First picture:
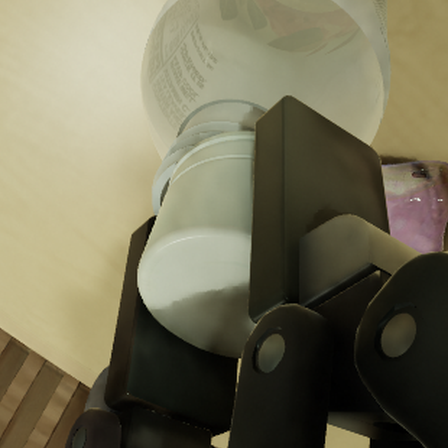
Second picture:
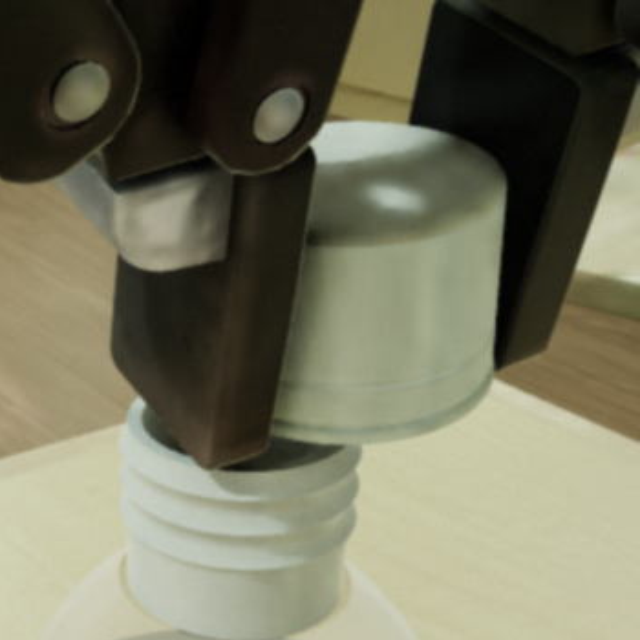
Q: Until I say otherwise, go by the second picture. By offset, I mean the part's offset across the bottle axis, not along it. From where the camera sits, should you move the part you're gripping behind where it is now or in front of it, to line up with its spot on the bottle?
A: In front
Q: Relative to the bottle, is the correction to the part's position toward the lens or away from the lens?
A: Toward the lens
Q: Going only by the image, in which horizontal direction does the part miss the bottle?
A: Rightward
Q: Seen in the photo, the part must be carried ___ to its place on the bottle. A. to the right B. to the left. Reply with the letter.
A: B
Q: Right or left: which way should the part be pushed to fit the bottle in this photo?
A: It should be pushed to the left.
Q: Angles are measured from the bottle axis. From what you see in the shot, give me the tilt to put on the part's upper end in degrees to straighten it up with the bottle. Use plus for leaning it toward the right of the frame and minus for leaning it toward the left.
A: 1.6°
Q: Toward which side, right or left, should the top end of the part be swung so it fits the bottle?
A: right
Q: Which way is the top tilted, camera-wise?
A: Toward the camera.
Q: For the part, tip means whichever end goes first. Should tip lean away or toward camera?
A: toward
